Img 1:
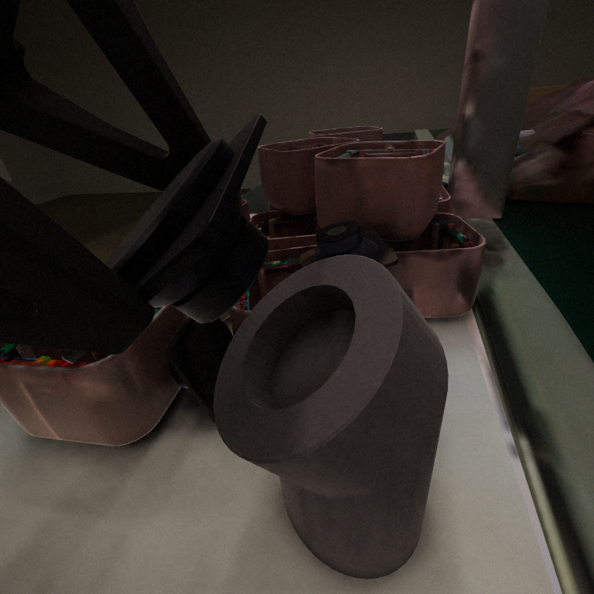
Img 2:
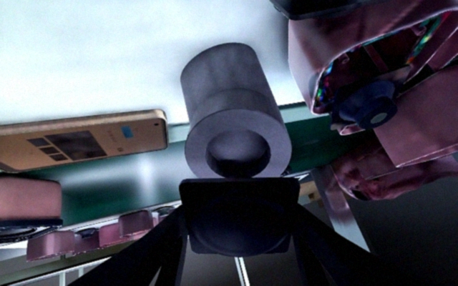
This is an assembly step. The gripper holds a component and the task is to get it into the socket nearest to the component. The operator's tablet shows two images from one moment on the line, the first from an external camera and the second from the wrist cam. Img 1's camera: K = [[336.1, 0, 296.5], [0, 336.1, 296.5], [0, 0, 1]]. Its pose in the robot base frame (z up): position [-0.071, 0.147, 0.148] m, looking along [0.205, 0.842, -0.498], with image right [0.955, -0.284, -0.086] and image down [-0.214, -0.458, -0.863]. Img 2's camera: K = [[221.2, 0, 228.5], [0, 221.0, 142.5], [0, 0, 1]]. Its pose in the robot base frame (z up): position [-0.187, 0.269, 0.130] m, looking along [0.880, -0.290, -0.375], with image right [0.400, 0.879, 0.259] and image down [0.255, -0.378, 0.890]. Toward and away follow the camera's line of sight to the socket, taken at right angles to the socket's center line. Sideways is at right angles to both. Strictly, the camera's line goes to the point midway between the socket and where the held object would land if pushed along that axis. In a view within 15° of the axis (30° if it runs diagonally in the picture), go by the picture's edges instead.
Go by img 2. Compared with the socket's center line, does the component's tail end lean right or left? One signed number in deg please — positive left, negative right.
0
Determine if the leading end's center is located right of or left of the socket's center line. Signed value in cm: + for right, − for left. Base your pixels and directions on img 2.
-0.01
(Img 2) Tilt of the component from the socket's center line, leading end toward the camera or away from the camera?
Away
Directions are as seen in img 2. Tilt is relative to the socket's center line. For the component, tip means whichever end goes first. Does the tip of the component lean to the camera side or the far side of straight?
It leans to the far side, by 4°.
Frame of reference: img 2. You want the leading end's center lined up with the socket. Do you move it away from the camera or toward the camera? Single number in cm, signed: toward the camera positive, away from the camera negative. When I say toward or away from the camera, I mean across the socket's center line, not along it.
0.28
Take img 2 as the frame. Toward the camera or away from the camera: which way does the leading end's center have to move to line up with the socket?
Toward
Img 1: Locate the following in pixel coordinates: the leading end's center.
(232, 278)
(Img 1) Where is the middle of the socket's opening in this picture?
(293, 341)
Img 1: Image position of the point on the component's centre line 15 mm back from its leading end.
(184, 241)
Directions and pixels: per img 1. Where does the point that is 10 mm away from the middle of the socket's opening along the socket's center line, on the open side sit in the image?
(272, 323)
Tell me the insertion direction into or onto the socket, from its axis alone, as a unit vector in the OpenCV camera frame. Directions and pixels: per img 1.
[0.61, 0.59, 0.53]
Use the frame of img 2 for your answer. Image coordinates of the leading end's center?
(238, 193)
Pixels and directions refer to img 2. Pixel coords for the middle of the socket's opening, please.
(237, 156)
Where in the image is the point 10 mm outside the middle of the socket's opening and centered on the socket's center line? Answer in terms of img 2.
(238, 166)
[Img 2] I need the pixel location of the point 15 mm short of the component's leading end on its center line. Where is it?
(239, 214)
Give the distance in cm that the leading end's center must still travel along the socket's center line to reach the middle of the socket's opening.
2.93 cm
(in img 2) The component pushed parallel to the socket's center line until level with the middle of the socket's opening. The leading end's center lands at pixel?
(237, 159)
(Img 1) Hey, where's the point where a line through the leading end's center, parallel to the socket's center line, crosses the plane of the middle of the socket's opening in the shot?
(301, 338)
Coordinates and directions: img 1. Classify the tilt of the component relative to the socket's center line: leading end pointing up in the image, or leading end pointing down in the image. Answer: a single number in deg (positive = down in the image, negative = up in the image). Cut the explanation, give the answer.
-3
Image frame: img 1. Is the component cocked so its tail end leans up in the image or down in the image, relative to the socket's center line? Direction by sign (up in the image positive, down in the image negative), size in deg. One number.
-3
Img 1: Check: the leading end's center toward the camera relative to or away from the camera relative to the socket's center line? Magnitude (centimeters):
0.19 cm toward
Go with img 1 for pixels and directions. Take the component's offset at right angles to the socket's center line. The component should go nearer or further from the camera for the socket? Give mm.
Further, 1.9 mm.
